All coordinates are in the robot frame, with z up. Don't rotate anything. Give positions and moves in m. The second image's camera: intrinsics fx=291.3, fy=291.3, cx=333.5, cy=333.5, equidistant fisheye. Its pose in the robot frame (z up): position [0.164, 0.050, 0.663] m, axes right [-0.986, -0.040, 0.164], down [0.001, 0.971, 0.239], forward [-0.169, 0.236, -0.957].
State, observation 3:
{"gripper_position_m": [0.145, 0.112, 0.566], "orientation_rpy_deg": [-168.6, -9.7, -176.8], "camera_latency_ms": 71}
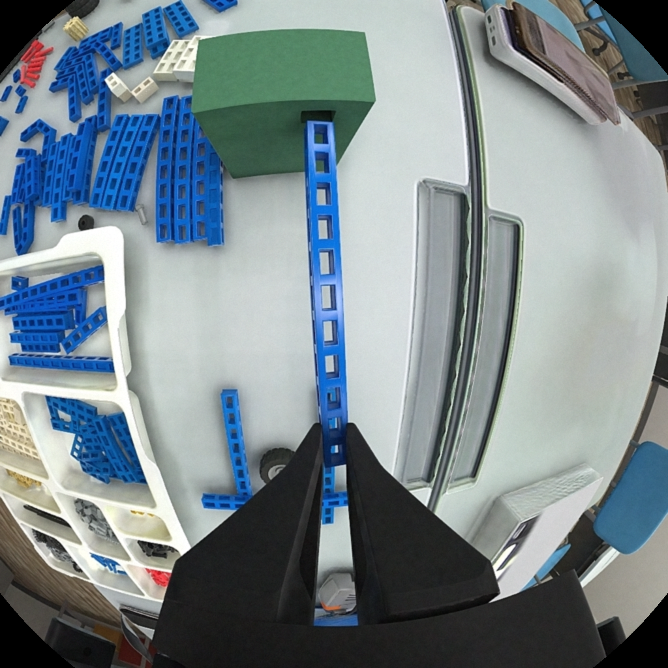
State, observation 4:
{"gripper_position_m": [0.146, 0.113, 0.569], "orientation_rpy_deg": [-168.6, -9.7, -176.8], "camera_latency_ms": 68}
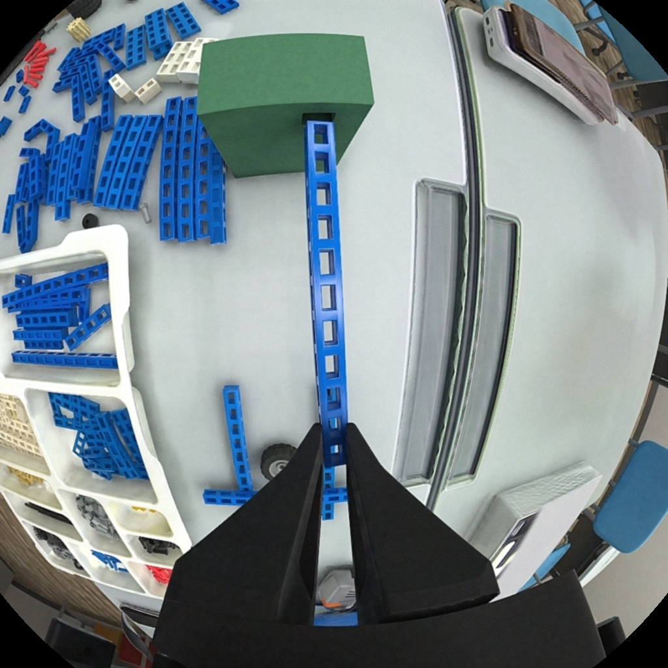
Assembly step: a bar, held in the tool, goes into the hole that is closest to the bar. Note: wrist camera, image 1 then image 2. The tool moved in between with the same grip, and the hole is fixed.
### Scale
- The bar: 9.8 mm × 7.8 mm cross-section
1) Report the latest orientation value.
[-168.6, -9.7, -176.8]
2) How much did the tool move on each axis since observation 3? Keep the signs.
[0.001, 0.001, 0.003]
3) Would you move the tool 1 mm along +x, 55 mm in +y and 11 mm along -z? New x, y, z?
[0.147, 0.168, 0.558]
